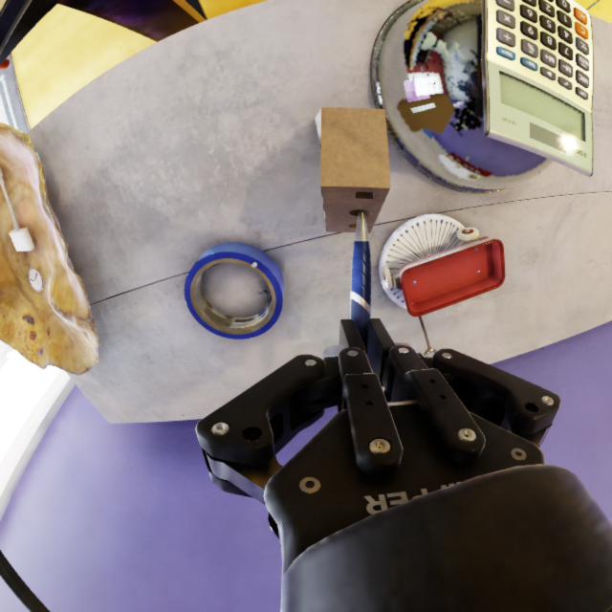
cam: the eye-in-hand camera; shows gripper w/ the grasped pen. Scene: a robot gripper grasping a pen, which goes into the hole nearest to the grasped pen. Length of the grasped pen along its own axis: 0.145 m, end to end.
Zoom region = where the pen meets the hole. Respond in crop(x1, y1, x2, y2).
crop(310, 190, 420, 300)
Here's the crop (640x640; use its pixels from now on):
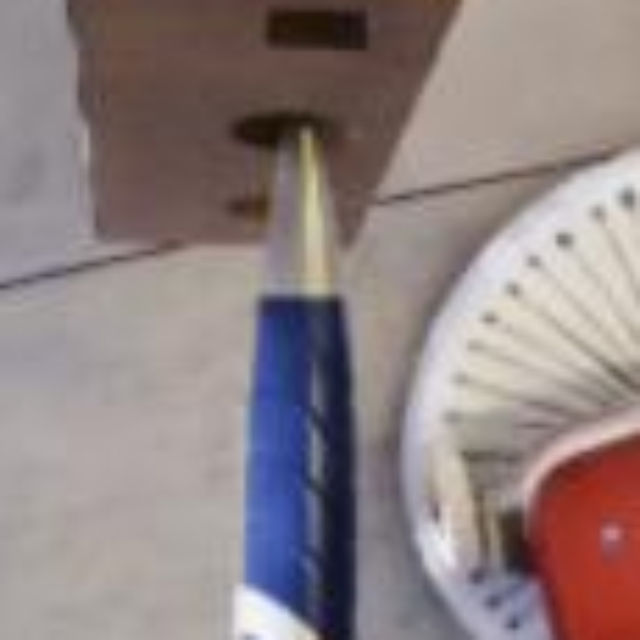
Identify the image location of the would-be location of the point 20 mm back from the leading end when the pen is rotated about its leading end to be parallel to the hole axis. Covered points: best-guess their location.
(301, 340)
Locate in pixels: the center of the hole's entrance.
(295, 132)
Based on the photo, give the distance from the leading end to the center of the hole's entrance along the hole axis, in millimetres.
1 mm
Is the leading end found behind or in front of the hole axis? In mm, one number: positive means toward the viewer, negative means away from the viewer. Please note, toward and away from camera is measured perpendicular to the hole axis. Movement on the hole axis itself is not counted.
5
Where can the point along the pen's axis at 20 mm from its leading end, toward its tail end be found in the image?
(301, 344)
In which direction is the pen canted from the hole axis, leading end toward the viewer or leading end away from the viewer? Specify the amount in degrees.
Toward, 12°
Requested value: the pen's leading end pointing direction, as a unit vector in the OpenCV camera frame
[-0.01, -0.98, -0.20]
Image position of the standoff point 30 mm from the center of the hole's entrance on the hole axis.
(294, 443)
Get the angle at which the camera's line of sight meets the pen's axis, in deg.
84°
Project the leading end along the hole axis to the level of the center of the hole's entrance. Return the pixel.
(300, 115)
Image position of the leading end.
(300, 129)
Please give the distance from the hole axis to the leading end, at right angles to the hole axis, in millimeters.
5 mm
